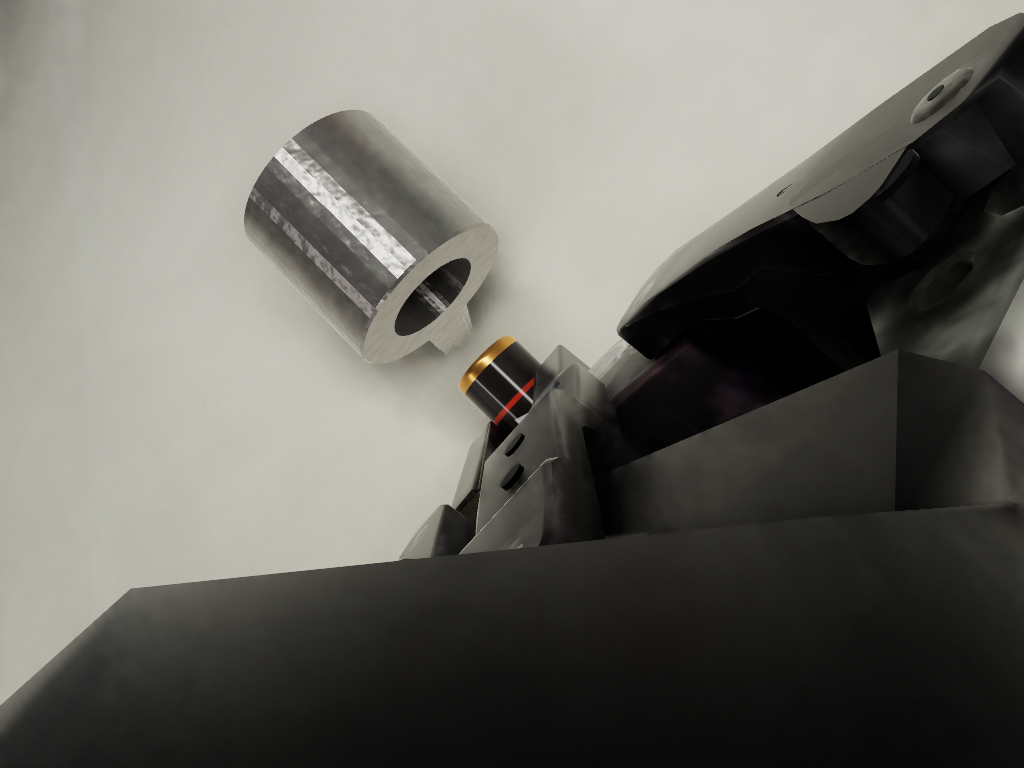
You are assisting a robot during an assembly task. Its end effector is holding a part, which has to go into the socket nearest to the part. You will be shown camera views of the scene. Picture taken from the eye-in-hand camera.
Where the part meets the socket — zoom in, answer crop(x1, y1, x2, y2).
crop(310, 160, 560, 410)
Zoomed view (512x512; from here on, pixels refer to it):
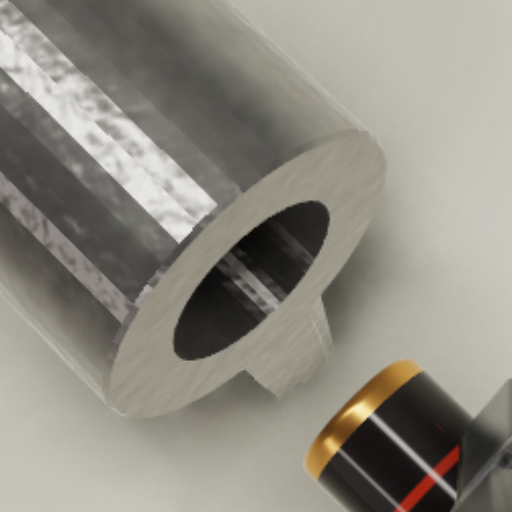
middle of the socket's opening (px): (252,282)
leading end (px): (353,409)
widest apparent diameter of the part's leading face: 156 px
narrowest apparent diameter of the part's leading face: 22 px
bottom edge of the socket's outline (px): (177,358)
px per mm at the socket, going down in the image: 10.8
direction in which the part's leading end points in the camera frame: [-0.71, -0.69, 0.10]
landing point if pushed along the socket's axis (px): (233,291)
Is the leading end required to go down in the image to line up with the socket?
no
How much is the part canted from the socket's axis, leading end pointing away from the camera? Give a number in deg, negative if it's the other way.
-7
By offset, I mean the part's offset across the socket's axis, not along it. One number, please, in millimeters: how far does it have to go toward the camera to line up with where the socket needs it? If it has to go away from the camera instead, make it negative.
-2.0 mm
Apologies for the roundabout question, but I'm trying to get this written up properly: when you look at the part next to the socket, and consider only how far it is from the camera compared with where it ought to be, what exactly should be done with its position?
Move it farther from the camera
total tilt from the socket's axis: 7°
